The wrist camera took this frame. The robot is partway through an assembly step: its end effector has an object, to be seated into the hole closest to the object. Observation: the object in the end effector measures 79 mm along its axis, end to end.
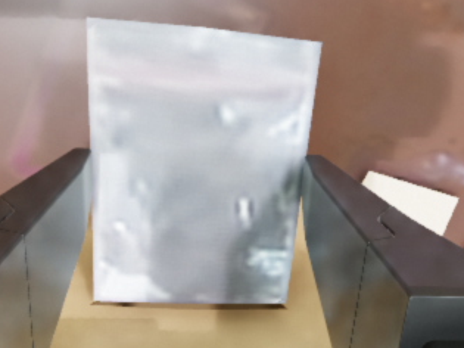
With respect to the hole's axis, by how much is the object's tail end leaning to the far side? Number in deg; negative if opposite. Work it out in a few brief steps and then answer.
If it were straight, the object would be seen about 45° from end-on
It's seen about 45° from end-on
Its tail end leans 45 - 45 = 0°
Answer: 0
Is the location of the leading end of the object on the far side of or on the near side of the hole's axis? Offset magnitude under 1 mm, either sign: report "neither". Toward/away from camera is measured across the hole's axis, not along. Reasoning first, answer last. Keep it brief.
Leading end at [190, 302], hole at [189, 304]
Gap along the axis ≈ 3.6 mm
Pushed straight in, it lands at [190, 313]
Its miss has a component of 8.9 px to the near side
Scale that way ≈ 2.92 px/mm
Offset = 8.9 / 2.92 = 3.0 mm
Answer: near side
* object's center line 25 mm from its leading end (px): [192, 224]
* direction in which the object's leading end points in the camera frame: [-0.06, 0.87, 0.49]
